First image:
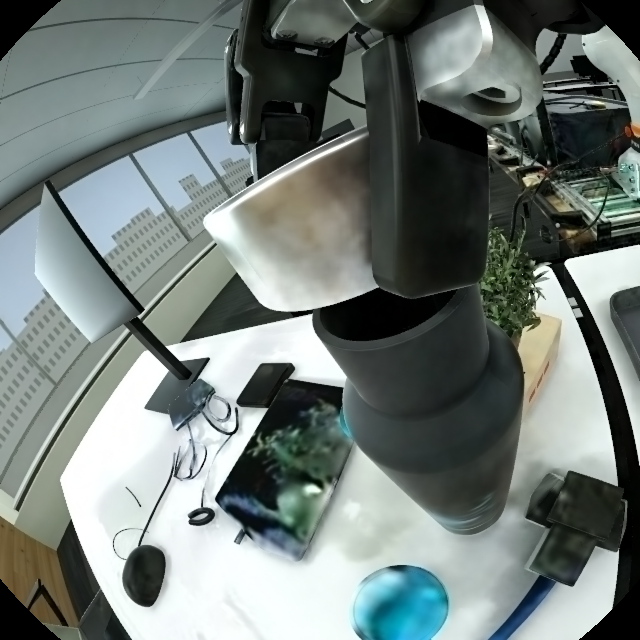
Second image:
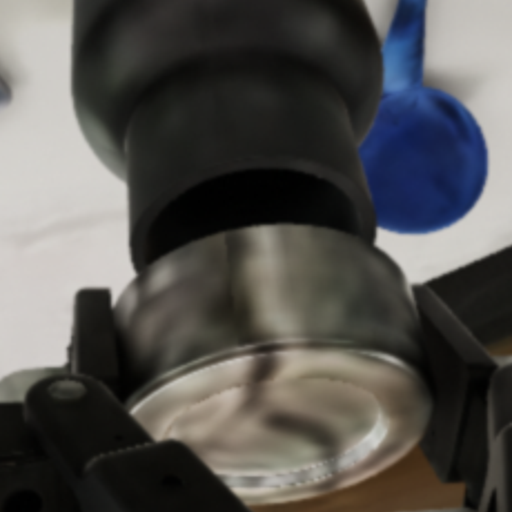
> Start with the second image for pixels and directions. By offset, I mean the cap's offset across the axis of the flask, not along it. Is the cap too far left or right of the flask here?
left

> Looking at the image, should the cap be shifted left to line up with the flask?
No

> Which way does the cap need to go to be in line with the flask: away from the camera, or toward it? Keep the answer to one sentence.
It needs to go toward the camera.

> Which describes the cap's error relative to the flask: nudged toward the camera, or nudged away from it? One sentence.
It's nudged away from the camera.

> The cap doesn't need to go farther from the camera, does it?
No, it doesn't.
